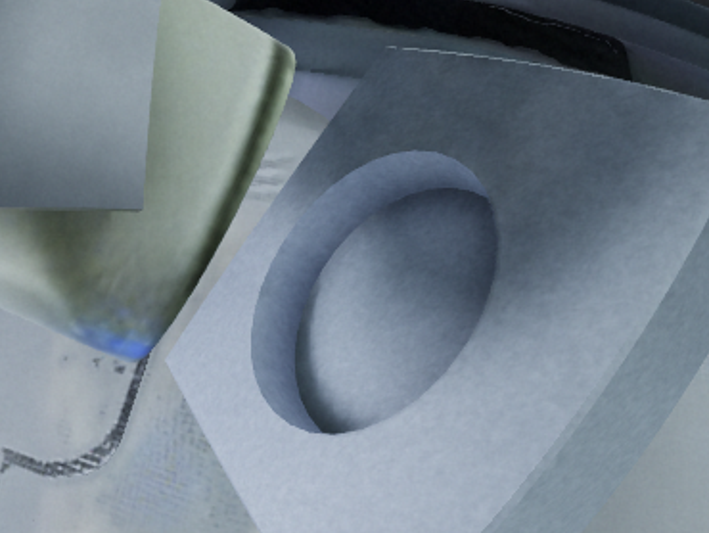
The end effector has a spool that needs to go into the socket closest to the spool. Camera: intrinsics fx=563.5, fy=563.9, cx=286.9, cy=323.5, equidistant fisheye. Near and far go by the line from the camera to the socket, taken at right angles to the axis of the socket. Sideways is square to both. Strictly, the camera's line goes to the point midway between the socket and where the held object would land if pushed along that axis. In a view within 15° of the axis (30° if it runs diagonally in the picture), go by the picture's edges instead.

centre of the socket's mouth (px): (357, 280)
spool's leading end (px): (204, 202)
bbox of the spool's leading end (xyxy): [130, 52, 299, 367]
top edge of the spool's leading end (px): (288, 52)
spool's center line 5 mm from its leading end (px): (168, 184)
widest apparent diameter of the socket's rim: 311 px
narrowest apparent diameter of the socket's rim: 208 px
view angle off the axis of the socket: 50°
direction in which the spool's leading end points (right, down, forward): [0.84, 0.39, 0.37]
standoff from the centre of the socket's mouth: 26.8 mm
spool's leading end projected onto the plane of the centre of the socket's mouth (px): (346, 296)
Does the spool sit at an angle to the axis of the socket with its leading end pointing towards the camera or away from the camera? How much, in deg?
14° towards
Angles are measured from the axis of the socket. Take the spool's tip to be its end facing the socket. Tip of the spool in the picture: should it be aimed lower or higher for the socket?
lower
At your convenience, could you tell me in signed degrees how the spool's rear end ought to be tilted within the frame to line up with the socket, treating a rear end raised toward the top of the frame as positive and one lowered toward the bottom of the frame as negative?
+6°
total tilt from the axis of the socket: 15°
